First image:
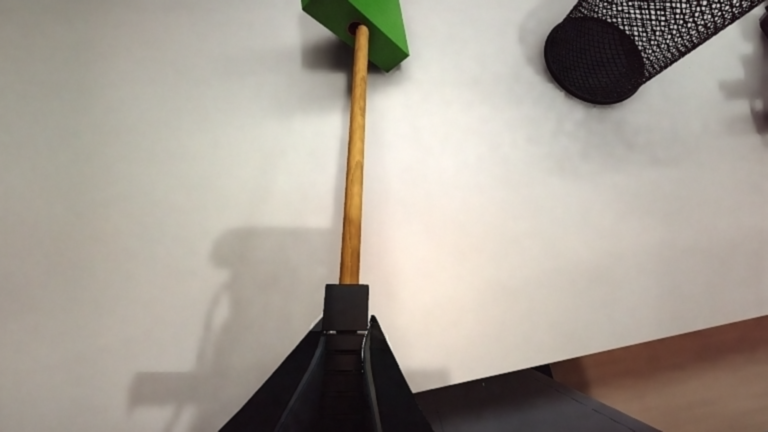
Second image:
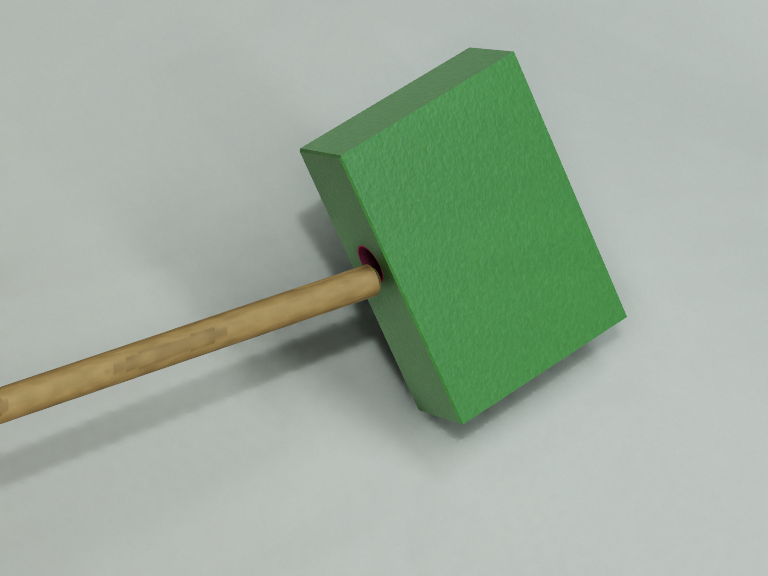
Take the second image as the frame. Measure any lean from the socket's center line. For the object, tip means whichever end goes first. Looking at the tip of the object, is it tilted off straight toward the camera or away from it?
Away

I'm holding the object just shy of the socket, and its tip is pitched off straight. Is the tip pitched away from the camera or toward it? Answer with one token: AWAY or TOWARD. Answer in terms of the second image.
AWAY

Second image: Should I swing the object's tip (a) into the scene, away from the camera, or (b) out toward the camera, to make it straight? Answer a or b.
b

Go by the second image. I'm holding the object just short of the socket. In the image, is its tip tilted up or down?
Down

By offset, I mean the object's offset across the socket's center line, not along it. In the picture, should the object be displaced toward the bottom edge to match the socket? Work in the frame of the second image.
No

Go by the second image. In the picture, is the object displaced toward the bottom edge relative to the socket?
Yes

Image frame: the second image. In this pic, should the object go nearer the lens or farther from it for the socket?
Farther

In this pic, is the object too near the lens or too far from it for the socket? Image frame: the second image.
Too near
